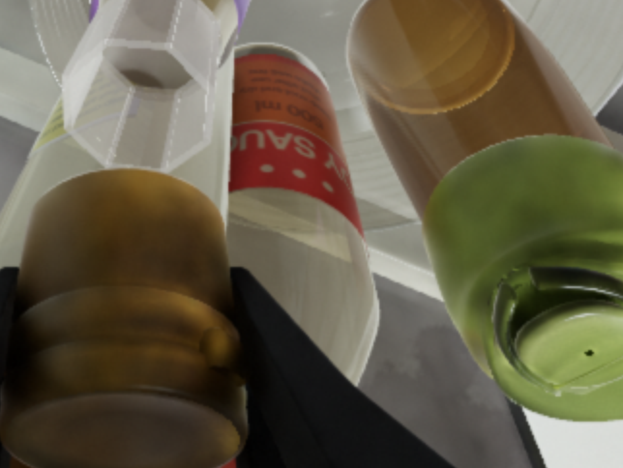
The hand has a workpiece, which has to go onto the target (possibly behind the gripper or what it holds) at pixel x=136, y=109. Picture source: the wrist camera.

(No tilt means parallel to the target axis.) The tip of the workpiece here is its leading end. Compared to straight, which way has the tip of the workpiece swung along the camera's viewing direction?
Toward the camera

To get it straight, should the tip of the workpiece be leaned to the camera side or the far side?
Lean it 12° to the far side.

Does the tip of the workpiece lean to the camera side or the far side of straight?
It leans to the camera side, by 12°.

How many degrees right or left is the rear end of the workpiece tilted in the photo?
11° right.

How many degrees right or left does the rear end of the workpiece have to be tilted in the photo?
11° left.

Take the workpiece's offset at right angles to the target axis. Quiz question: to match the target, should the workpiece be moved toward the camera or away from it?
Toward it

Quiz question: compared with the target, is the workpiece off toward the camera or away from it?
Away from it

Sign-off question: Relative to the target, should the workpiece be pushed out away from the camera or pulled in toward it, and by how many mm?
In toward the camera, 18 mm
